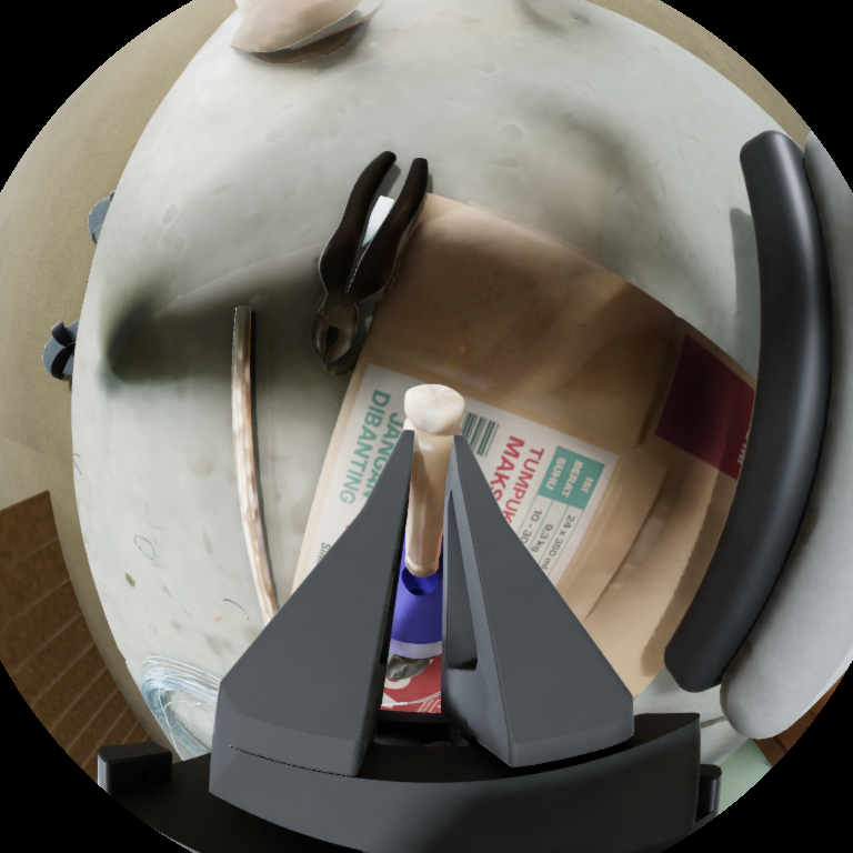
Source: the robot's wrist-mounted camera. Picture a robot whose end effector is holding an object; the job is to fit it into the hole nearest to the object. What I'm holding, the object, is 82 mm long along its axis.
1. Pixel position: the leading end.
x=421, y=563
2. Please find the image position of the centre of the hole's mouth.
x=419, y=578
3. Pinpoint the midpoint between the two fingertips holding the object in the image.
x=431, y=444
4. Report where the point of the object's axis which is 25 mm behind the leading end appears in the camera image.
x=424, y=529
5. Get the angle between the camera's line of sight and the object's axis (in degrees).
32°
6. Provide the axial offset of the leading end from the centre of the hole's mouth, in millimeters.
4.9 mm
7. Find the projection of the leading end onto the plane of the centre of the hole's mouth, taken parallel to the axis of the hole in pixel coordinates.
x=421, y=567
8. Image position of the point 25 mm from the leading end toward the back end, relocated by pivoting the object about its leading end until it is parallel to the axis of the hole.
x=423, y=537
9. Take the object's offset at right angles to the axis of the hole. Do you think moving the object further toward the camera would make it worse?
No
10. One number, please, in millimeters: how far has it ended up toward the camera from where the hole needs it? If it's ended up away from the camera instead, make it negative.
-5.1 mm
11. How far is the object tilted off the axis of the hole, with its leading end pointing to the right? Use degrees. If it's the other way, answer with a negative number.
-1
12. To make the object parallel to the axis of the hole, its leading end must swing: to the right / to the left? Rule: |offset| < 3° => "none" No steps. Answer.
none
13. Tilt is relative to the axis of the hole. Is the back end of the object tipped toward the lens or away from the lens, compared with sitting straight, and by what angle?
Away from the lens, 9°
